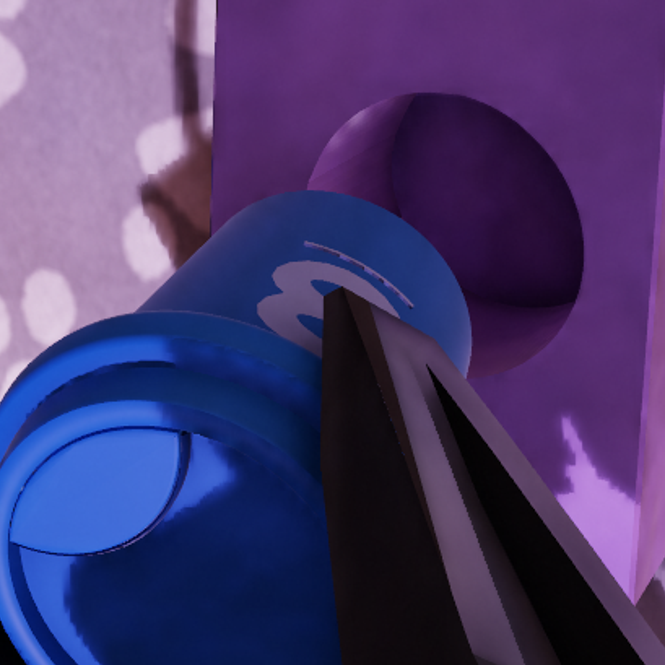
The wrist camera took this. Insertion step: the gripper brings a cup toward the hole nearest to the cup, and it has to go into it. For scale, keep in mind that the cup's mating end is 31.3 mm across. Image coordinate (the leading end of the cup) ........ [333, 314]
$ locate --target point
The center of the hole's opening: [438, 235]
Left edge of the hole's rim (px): [303, 214]
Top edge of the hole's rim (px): [442, 91]
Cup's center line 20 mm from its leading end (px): [273, 422]
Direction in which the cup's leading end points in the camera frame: [0.36, -0.30, 0.88]
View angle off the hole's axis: 26°
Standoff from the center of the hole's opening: 0.0325 m
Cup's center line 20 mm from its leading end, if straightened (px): [239, 383]
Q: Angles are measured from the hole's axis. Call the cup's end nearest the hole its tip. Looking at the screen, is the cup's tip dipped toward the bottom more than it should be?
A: No
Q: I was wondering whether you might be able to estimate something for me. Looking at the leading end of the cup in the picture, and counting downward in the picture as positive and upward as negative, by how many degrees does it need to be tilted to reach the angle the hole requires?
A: +9°
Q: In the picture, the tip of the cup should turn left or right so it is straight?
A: right
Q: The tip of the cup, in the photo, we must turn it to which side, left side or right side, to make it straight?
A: right
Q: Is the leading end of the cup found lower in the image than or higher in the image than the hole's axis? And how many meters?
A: 0.0012 m higher
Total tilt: 12°
